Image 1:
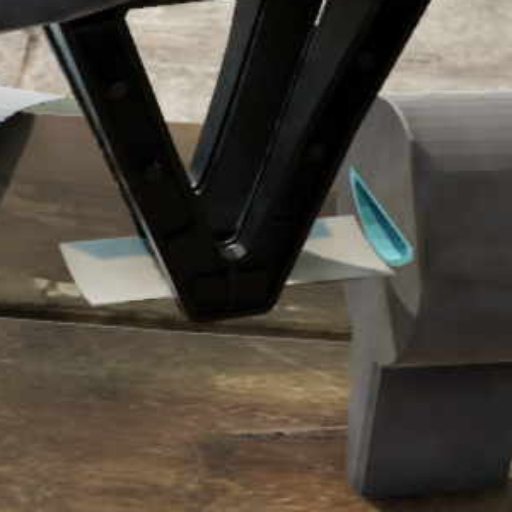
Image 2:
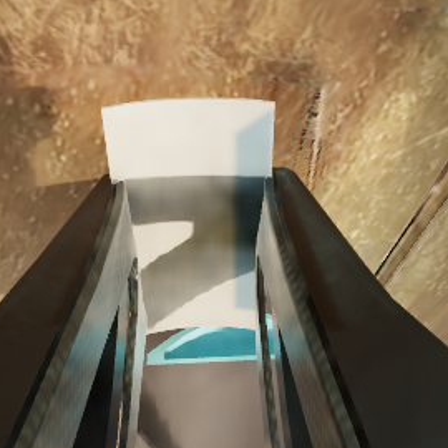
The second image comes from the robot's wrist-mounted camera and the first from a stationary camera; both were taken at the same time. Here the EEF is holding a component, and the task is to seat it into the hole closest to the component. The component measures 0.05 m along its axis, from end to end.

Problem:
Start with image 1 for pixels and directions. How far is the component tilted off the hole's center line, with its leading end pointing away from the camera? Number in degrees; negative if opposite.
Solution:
-1

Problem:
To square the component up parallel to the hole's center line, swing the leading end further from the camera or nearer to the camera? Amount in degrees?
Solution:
1° further

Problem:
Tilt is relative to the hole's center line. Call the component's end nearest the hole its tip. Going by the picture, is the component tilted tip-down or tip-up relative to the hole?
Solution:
tip-up

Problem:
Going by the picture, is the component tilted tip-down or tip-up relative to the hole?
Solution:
tip-up

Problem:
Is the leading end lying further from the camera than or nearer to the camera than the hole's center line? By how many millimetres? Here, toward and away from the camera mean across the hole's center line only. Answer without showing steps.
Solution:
7.2 mm nearer

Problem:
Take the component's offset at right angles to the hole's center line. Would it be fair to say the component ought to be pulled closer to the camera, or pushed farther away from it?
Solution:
pushed
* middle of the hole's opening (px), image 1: (378, 230)
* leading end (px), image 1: (374, 249)
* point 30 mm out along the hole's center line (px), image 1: (203, 237)
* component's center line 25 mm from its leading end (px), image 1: (226, 263)
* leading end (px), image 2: (198, 329)
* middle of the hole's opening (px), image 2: (243, 335)
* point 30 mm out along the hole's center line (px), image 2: (248, 227)
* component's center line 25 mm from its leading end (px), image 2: (194, 231)
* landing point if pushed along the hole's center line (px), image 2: (199, 339)
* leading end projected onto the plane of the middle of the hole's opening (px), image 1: (393, 248)
